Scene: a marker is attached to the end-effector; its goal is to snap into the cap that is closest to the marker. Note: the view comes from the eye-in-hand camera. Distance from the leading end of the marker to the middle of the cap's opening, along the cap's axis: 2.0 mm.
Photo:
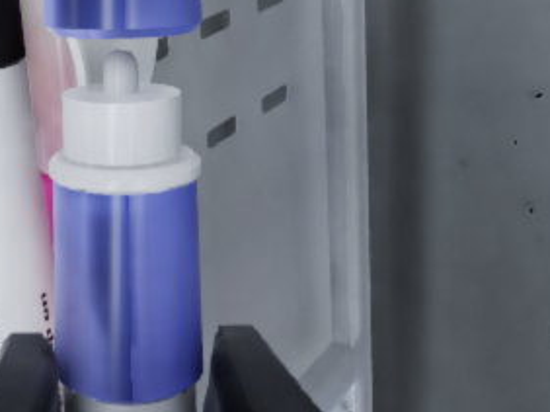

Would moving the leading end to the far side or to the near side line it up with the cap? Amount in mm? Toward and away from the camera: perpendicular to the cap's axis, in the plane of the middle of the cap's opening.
Can't tell exactly from this view: somewhere between 8.0 mm to the near side and 3.0 mm to the far side. A closer look or another angle would help.
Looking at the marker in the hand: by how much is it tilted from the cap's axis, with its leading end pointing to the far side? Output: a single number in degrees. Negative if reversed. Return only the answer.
-2
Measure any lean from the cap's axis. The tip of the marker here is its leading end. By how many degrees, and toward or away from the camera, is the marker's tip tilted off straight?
2 degrees, toward the camera.
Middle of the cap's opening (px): [123, 32]
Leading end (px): [120, 49]
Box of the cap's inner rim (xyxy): [57, 26, 189, 38]
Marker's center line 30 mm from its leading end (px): [125, 303]
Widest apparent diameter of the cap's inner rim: 132 px
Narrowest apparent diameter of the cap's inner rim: 11 px
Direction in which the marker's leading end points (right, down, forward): [-0.03, -0.98, -0.17]
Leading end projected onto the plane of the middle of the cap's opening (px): [119, 31]
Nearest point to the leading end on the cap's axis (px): [123, 49]
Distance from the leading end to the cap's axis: 0.9 mm
